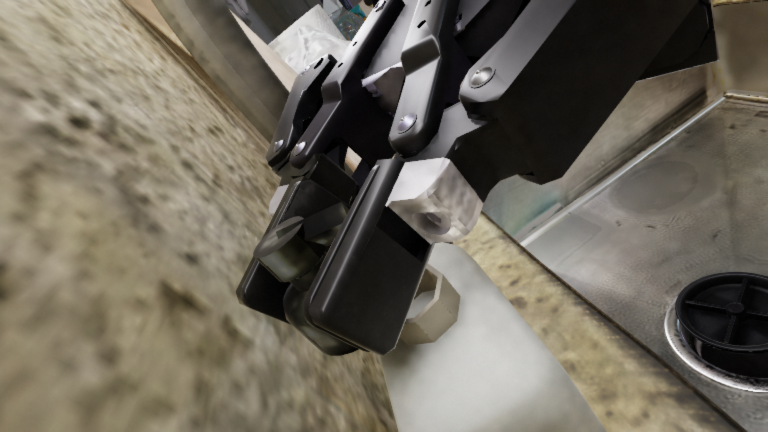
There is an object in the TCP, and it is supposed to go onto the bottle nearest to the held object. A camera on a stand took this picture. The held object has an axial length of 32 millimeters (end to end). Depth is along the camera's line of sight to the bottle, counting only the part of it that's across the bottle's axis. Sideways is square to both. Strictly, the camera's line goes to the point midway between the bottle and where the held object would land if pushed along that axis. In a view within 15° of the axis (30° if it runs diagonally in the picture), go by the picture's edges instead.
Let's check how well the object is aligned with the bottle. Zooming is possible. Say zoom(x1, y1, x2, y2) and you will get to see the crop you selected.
zoom(200, 122, 510, 432)
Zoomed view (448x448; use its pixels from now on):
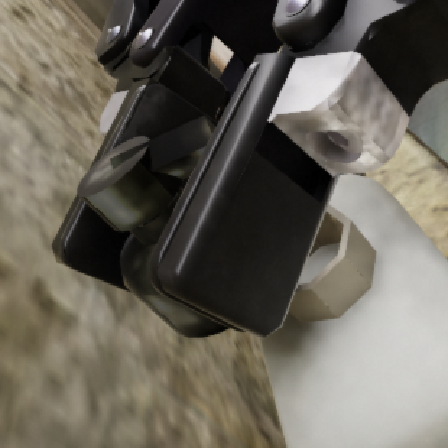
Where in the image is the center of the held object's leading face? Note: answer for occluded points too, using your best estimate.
[226, 282]
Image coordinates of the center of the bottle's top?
[303, 248]
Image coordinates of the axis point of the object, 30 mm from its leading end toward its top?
[113, 167]
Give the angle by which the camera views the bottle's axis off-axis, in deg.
53°
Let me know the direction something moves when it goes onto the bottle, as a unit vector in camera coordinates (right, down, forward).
[0.57, 0.69, 0.44]
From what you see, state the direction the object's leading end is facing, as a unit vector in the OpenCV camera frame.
[0.56, 0.71, 0.43]
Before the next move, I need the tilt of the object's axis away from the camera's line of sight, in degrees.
56°
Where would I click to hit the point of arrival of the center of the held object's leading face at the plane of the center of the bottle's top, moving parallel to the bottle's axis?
[236, 291]
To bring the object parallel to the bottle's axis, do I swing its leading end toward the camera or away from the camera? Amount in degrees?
0°
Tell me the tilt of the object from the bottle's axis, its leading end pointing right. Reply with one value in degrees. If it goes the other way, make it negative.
-1
